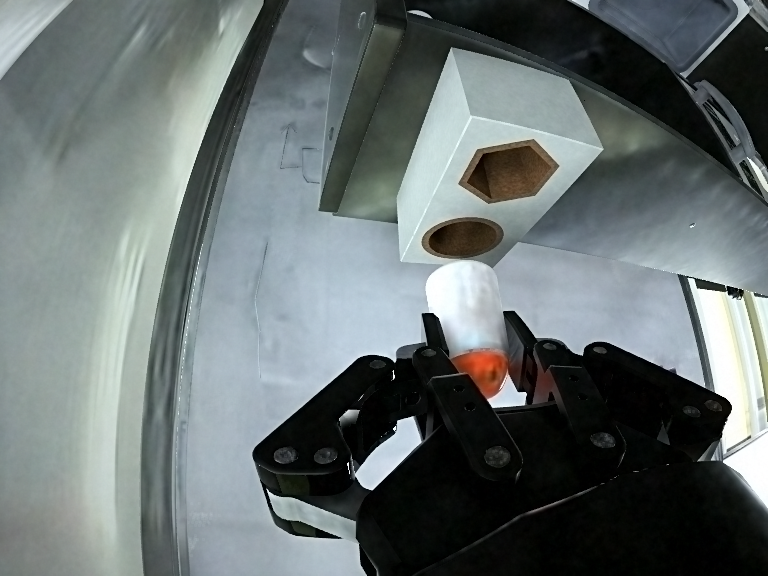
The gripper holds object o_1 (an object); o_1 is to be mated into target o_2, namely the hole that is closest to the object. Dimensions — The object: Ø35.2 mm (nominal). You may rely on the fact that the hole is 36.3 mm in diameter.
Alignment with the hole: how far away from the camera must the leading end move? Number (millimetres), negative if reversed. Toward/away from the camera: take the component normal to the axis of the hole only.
4.0
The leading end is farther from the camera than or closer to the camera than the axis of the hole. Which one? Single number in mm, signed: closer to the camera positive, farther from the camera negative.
4.0
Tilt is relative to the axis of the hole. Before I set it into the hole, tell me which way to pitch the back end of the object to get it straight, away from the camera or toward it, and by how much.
Away from the camera by 14.8°
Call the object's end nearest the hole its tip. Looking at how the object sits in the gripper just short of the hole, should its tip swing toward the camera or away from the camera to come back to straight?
Its tip should swing 14.8° toward the camera.
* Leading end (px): (460, 281)
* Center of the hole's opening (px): (462, 239)
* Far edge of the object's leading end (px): (463, 301)
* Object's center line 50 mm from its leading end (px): (475, 375)
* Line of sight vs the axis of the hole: 61.1°
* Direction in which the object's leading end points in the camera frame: [-0.01, -0.79, 0.61]
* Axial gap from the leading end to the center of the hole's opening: 25.1 mm
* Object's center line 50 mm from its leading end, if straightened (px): (470, 384)
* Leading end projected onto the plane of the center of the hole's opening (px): (455, 237)
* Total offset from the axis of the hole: 5.4 mm
